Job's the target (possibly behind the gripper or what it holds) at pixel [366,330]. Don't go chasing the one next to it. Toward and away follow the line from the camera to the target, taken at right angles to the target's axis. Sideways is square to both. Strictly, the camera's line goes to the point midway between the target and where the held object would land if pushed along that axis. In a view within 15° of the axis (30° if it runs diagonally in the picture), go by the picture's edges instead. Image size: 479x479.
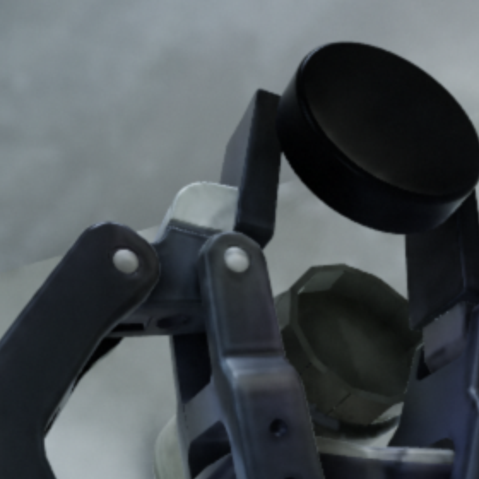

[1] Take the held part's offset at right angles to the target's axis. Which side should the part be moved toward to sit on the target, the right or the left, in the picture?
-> right

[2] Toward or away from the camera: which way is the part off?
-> Away from the camera

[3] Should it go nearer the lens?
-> Yes

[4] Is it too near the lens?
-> No

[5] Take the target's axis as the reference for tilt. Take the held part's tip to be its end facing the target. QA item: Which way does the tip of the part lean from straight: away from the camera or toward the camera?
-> The tip leans 10° away from the camera.

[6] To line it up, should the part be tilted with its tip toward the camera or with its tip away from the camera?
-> Tilt it 10° with its tip toward the camera.

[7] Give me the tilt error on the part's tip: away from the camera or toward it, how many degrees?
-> Away from the camera, 10°
